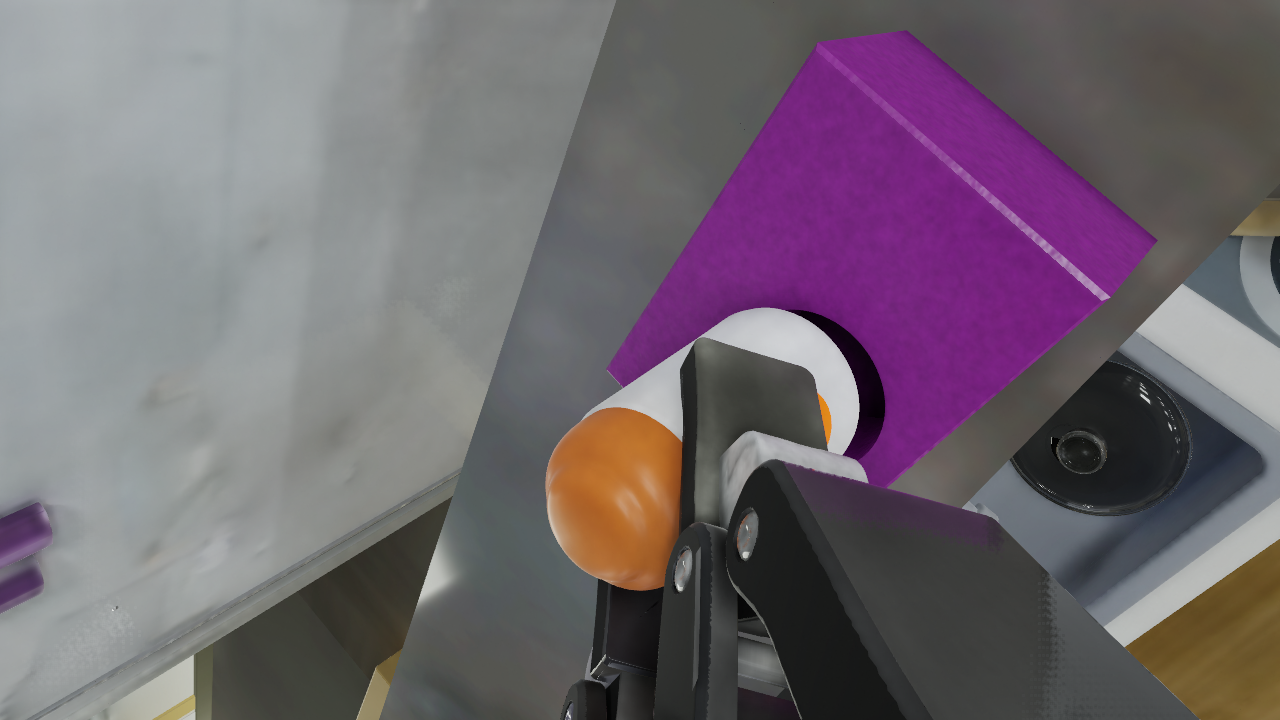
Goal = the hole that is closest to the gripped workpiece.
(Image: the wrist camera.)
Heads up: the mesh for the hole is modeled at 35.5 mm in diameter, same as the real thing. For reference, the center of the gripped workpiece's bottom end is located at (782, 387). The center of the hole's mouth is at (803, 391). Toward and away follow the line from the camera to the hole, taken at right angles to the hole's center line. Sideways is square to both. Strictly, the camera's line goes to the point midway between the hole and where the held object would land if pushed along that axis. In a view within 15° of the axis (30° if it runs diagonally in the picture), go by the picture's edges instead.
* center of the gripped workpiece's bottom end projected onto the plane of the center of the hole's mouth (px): (805, 371)
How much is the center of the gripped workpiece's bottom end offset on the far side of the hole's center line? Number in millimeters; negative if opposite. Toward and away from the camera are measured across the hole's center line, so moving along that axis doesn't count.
-3
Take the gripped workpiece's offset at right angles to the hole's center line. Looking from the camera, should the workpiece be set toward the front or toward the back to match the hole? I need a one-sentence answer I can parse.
It should be set toward the back.
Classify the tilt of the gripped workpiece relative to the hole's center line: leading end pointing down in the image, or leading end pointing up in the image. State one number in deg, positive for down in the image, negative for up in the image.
-0.8
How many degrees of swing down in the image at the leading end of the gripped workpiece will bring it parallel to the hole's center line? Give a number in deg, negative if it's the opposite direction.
0.8
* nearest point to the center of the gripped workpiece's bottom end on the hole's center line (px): (781, 408)
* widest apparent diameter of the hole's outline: 173 px
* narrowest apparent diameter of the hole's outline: 138 px
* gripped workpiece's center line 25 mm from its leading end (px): (712, 438)
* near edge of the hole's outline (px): (864, 348)
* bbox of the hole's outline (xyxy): [731, 309, 884, 469]
